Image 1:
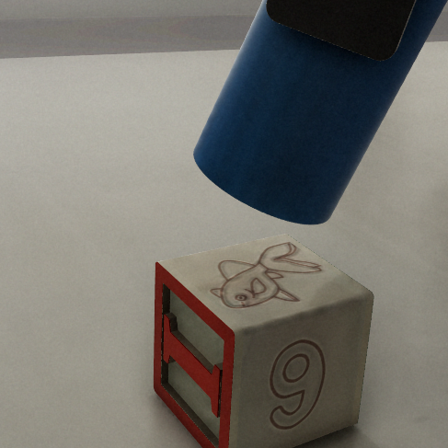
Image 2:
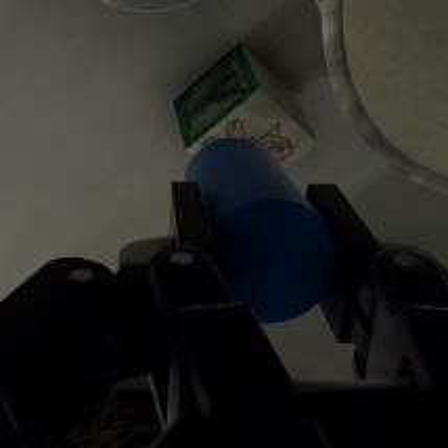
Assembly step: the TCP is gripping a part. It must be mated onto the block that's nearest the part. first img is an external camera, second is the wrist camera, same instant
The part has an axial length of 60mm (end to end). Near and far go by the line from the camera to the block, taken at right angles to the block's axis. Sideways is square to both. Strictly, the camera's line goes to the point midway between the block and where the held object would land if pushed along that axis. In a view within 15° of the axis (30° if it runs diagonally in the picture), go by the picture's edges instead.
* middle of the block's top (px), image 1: (262, 275)
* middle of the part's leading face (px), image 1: (262, 184)
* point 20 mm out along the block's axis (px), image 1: (269, 175)
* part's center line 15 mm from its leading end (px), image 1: (296, 115)
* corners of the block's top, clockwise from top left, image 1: (153, 259), (284, 231), (376, 293), (234, 332)
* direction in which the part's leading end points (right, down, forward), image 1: [-0.43, 0.84, 0.34]
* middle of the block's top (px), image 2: (253, 146)
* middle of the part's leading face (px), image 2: (231, 185)
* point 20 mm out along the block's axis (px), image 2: (268, 186)
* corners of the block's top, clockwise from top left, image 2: (184, 150), (260, 85), (320, 143), (246, 200)
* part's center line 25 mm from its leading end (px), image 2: (244, 211)
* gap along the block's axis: 15 mm
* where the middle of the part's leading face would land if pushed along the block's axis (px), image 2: (222, 156)
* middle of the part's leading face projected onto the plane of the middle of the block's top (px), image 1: (257, 252)
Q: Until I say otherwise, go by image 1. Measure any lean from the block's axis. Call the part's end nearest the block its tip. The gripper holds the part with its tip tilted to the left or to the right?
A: The tip is tilted to the left.
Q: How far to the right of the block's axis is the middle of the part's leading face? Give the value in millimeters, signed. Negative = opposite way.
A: -1
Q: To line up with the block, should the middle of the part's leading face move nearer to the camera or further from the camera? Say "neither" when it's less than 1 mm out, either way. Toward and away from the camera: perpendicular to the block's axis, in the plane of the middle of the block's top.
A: nearer
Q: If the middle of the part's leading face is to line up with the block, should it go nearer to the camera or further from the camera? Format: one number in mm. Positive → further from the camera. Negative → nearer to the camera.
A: -10
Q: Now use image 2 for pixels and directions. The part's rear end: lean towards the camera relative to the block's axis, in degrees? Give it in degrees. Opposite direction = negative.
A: +21.4
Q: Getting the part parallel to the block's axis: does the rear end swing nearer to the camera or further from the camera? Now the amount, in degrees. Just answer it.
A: 21.4° further
